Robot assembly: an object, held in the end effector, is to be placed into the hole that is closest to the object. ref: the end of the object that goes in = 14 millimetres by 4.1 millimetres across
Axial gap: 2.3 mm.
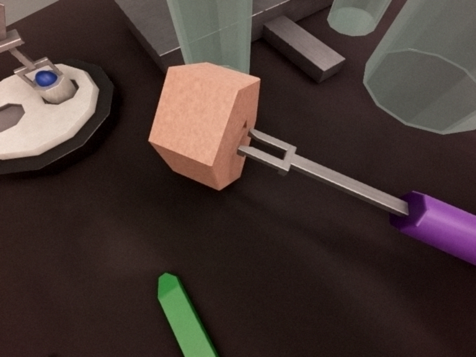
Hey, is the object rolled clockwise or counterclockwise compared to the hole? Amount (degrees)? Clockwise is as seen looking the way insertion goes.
12° clockwise

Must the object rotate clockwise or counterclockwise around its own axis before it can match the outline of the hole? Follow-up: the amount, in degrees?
12° counterclockwise

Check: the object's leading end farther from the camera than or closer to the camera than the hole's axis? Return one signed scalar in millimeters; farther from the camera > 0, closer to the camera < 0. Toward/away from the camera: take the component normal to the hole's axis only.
-0.6

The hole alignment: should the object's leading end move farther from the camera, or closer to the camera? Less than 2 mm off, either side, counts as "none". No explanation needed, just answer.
none

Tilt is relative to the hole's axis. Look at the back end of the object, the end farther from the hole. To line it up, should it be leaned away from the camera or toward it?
Toward it

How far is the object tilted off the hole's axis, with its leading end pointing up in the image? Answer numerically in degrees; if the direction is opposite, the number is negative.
3

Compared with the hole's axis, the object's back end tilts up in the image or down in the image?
down

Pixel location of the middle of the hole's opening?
[239, 137]

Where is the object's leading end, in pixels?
[243, 140]

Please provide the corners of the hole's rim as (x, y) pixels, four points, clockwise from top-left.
[246, 118], [246, 128], [231, 156], [230, 148]

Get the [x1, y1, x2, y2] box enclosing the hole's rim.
[230, 118, 246, 156]

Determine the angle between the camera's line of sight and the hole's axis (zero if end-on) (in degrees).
76

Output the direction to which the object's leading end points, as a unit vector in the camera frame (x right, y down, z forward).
[-0.90, -0.42, 0.10]

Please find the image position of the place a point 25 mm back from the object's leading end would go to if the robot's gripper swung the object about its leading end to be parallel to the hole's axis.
[299, 161]

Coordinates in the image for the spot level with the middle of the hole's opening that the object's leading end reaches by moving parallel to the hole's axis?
[238, 138]
